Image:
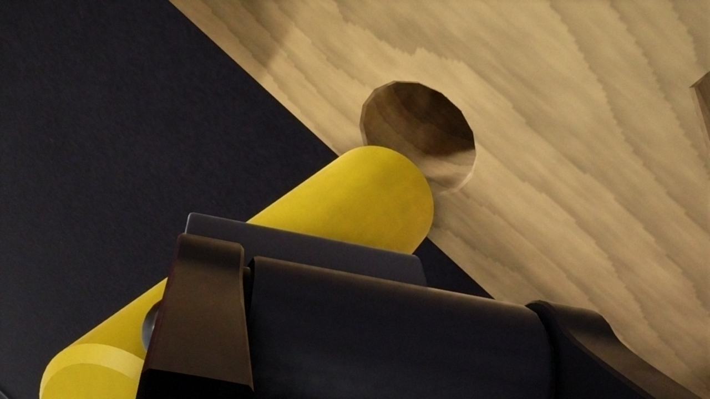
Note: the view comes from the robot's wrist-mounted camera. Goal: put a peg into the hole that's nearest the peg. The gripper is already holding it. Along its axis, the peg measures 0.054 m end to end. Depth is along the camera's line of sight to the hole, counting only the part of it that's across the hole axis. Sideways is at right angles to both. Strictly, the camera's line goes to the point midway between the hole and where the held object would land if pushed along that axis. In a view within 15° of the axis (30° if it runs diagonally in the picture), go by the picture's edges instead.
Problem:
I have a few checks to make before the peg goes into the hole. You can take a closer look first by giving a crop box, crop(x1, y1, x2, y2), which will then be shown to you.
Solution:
crop(190, 59, 530, 399)
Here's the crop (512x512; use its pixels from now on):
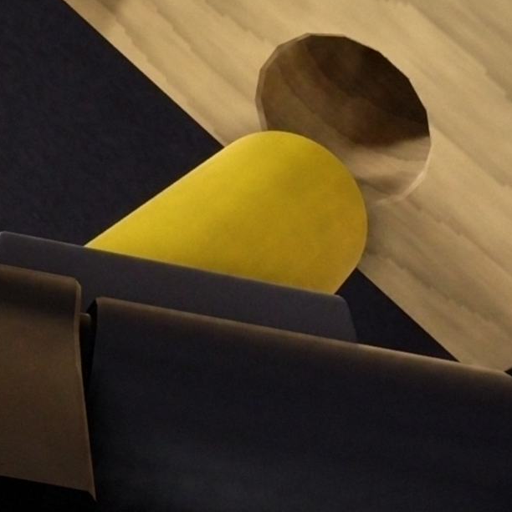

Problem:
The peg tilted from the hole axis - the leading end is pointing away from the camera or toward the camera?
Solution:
Away

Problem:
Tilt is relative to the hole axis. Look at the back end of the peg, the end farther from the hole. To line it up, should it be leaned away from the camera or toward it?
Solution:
Away

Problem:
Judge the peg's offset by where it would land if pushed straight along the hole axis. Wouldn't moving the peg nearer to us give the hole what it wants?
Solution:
Yes

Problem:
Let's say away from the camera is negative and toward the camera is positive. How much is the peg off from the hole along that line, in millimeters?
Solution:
-8 mm
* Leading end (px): (285, 212)
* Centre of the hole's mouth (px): (341, 123)
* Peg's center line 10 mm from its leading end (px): (241, 253)
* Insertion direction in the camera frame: [0.51, -0.53, 0.68]
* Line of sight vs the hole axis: 41°
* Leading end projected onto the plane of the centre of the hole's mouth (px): (308, 188)
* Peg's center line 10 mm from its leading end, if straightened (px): (227, 276)
